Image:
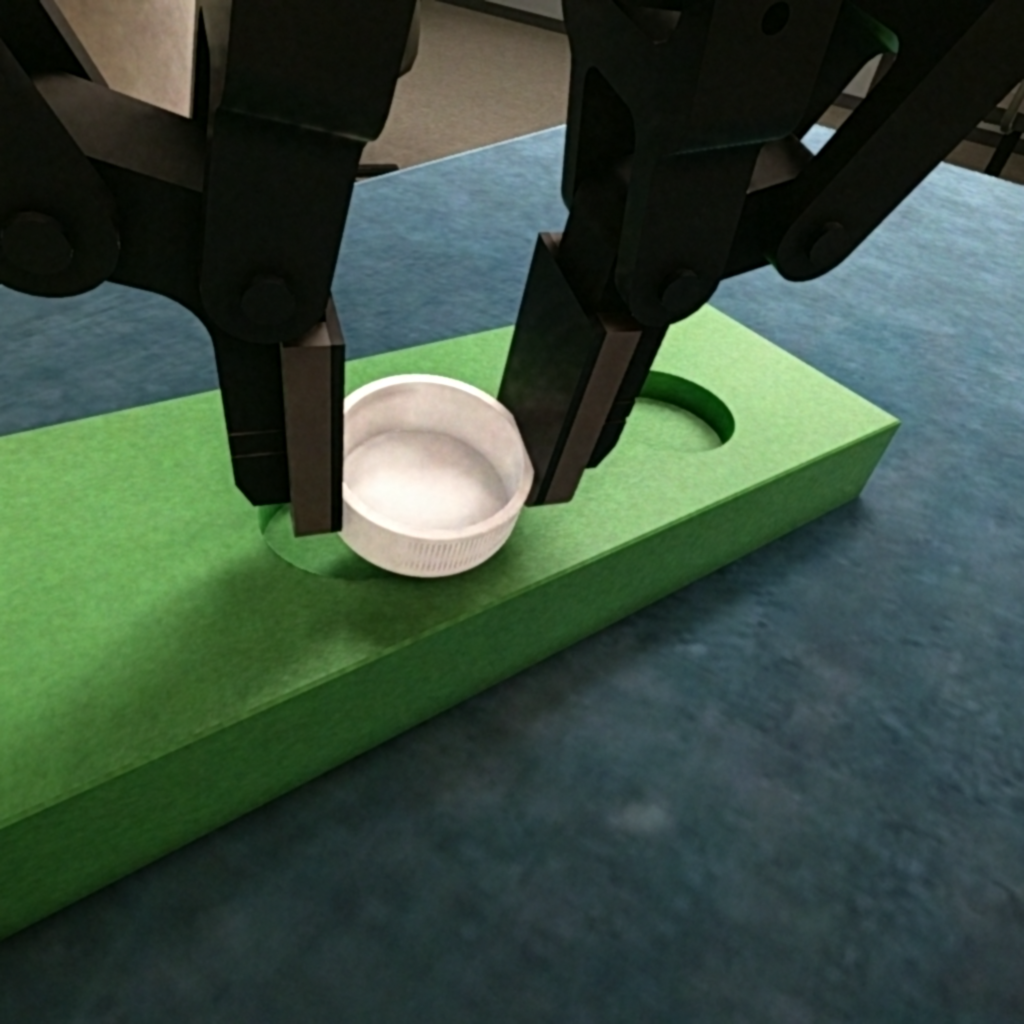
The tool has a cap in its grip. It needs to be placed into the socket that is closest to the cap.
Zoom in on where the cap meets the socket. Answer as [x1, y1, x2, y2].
[110, 270, 700, 860]
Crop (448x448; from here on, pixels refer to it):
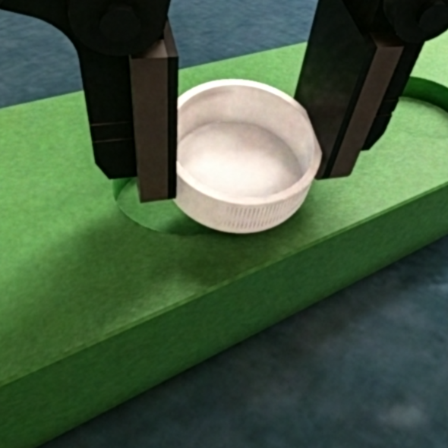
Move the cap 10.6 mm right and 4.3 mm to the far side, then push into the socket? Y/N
No. That move goes the wrong way. Swing the cap's top 3 degrees left and 13 degrees to the far side, pivoting on its lower end. Shift the cap 10.6 mm left and 4.3 mm to the far side. Then guide it straight in.
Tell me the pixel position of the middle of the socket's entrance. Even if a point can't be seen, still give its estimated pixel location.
(188, 181)
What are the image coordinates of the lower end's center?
(236, 175)
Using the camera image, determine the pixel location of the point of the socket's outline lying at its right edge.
(260, 184)
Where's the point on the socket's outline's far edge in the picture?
(191, 137)
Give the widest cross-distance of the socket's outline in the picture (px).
148
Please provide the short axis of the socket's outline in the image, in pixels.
97
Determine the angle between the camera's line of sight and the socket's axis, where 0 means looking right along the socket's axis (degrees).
48
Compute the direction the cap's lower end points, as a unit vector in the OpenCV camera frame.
[-0.21, 0.57, 0.79]
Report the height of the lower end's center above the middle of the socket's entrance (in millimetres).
6.2
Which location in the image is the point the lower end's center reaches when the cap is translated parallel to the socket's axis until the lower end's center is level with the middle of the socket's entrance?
(234, 196)
